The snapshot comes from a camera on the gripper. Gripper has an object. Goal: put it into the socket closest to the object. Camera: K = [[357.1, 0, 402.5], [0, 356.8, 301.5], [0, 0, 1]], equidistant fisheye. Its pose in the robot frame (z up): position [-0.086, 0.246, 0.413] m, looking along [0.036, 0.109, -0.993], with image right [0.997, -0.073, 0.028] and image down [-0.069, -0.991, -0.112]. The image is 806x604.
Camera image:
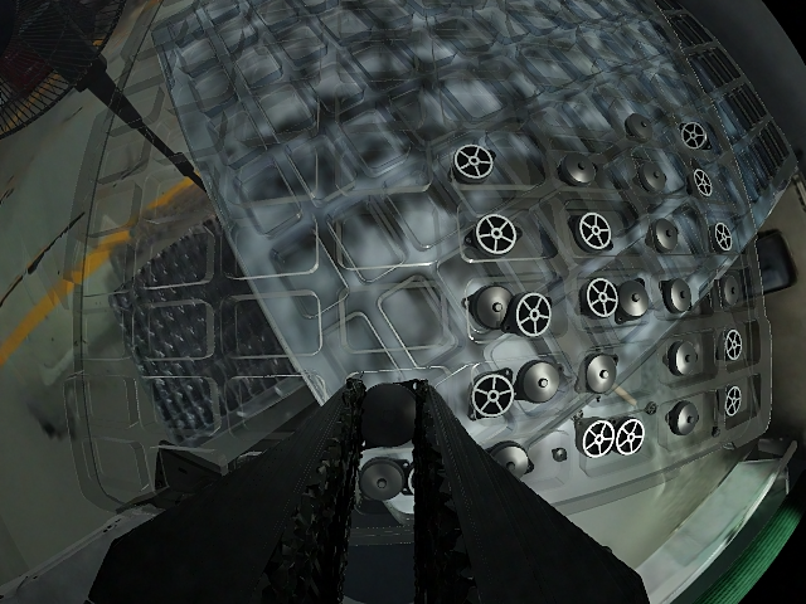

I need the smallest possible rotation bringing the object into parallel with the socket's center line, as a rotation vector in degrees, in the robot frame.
[8, -1, 0]
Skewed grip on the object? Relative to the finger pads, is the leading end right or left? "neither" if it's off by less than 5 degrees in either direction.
neither
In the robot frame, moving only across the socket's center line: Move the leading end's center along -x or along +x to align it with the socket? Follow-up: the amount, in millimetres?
+x, 3.7 mm
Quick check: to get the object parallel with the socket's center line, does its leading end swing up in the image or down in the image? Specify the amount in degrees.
Up, 8 degrees
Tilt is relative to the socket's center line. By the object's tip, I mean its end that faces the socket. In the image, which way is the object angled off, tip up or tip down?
Tip down
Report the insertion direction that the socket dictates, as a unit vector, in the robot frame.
[0.00, 0.00, -1.00]
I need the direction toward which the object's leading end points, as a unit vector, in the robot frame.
[-0.02, -0.15, -0.99]
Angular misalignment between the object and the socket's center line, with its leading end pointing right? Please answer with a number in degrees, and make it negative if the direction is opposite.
0
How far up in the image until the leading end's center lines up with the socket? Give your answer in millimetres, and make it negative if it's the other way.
-2.0
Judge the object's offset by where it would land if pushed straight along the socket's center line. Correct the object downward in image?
Yes
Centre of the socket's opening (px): [400, 403]
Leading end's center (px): [389, 414]
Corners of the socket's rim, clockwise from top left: [342, 372], [452, 364], [456, 431], [348, 439]
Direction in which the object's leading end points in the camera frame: [-0.04, 0.26, 0.97]
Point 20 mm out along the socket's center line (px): [401, 413]
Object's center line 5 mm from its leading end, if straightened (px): [389, 418]
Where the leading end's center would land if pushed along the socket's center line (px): [390, 398]
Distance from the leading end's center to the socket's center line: 4.3 mm
